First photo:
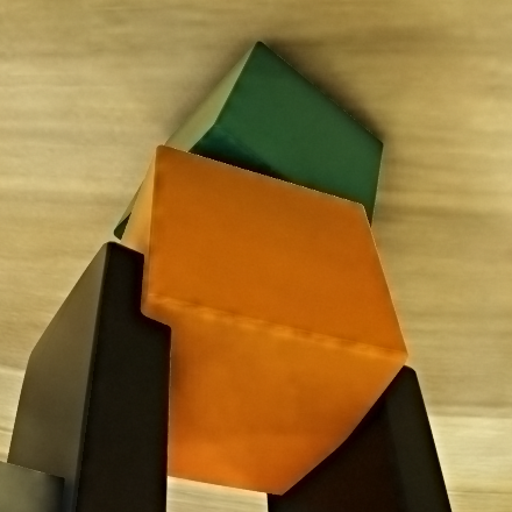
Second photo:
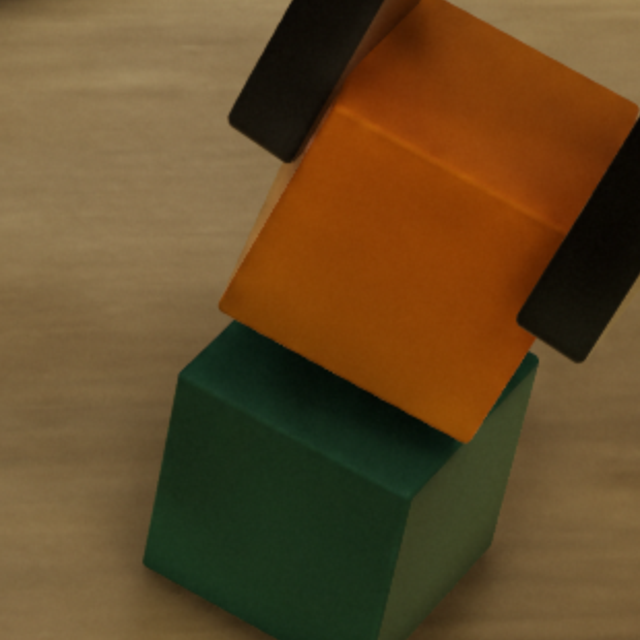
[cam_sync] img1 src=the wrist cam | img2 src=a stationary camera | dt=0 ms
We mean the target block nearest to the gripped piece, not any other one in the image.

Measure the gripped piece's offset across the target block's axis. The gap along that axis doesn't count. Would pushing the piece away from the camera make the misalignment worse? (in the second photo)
Yes
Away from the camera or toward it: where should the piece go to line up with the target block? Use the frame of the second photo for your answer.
Toward it
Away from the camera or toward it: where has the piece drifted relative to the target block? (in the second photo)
Away from it
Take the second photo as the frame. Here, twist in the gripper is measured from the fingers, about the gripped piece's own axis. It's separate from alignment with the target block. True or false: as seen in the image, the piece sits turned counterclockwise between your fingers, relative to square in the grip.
True
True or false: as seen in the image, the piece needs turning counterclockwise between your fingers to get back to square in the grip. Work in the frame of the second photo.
False
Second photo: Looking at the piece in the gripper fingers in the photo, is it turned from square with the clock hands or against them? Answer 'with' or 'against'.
against
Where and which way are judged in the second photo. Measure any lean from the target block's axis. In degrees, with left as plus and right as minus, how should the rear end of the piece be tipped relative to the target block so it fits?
+15°
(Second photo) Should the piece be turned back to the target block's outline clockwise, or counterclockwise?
clockwise
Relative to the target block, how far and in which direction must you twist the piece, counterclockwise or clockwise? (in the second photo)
Twist it 16° clockwise.
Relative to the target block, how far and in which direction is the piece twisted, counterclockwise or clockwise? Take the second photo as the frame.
It's twisted 16° counterclockwise.
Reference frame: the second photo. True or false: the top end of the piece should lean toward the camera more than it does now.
True
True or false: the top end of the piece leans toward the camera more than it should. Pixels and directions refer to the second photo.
False
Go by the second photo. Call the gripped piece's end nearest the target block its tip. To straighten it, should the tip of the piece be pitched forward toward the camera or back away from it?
The tip should be pitched back away from the camera.
